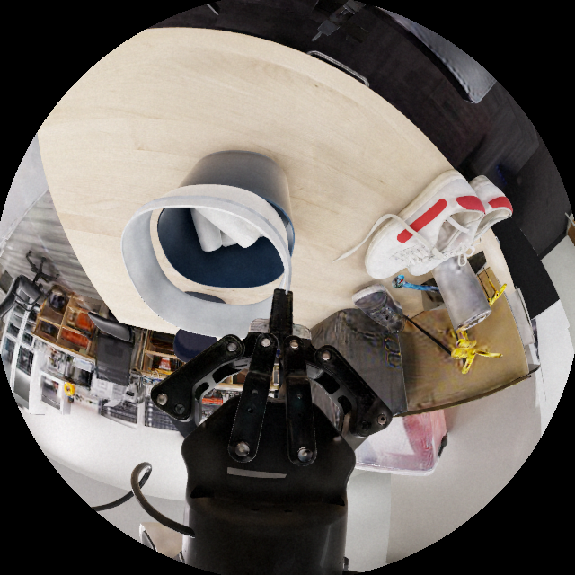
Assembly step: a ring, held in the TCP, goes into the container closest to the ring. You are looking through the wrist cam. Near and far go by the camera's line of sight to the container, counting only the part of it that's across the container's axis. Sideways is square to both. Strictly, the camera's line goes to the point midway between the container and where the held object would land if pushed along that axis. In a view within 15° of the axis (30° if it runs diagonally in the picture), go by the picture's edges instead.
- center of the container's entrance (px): (224, 250)
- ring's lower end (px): (213, 255)
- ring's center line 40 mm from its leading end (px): (198, 288)
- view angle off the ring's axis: 42°
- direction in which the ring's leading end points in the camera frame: [0.04, -0.70, 0.71]
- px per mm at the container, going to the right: 1.0
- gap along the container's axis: 18.7 mm
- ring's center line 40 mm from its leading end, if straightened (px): (205, 296)
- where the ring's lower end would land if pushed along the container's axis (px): (217, 240)

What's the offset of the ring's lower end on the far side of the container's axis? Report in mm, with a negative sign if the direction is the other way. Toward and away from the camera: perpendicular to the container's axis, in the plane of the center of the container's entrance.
-11.2

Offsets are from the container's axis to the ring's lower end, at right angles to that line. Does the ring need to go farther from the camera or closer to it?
Farther from the camera, by 11.2 mm.

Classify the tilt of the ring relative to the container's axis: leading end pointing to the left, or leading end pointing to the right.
right

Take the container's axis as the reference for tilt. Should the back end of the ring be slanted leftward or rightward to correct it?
It should be slanted rightward.

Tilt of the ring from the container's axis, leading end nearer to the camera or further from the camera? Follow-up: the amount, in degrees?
further, 10°

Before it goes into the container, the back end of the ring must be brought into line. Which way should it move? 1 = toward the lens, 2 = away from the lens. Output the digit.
2
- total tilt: 14°
